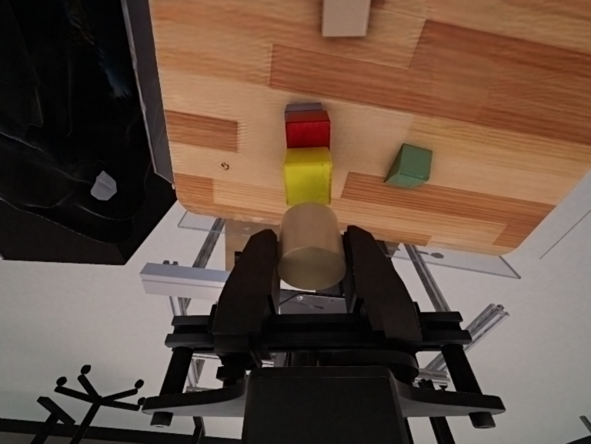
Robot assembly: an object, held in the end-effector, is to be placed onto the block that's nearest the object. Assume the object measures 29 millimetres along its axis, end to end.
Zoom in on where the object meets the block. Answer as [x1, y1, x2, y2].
[210, 140, 370, 300]
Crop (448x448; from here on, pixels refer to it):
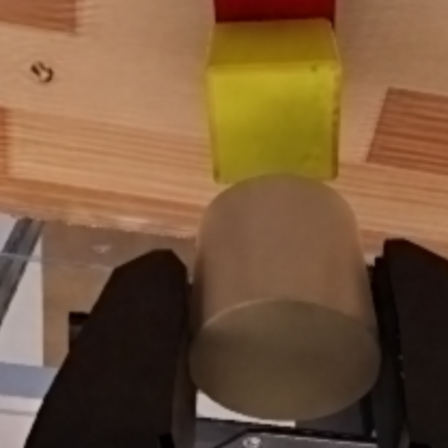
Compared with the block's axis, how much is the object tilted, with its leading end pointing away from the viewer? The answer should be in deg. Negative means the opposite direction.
-4
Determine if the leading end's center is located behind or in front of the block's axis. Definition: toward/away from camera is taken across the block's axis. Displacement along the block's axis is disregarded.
Behind
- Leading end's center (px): (277, 237)
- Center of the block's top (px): (273, 129)
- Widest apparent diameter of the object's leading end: 162 px
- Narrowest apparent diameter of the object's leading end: 122 px
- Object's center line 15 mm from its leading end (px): (280, 298)
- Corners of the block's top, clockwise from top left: (202, 70), (340, 63), (337, 183), (214, 187)
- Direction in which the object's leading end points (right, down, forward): [0.01, -0.65, 0.76]
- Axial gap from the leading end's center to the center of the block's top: 36.1 mm
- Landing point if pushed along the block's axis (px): (275, 139)
